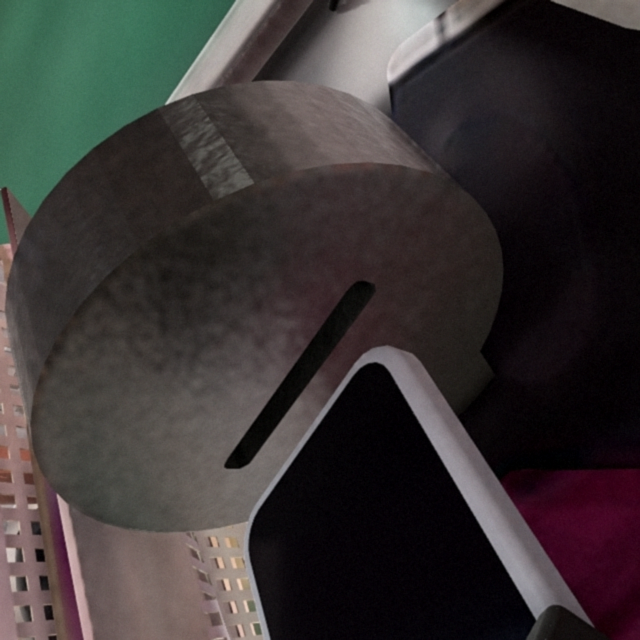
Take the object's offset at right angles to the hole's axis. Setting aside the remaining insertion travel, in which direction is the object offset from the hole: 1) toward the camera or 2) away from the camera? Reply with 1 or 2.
1
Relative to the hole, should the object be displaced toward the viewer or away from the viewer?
Away from the viewer
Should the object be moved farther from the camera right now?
Yes
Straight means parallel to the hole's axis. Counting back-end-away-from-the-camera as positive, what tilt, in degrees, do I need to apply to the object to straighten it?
11 degrees
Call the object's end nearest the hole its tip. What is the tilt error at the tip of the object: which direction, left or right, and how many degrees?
Right, 5°
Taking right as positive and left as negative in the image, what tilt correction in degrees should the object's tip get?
-5°
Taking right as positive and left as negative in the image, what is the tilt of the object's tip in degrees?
5°
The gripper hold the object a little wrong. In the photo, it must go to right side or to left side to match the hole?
Right side
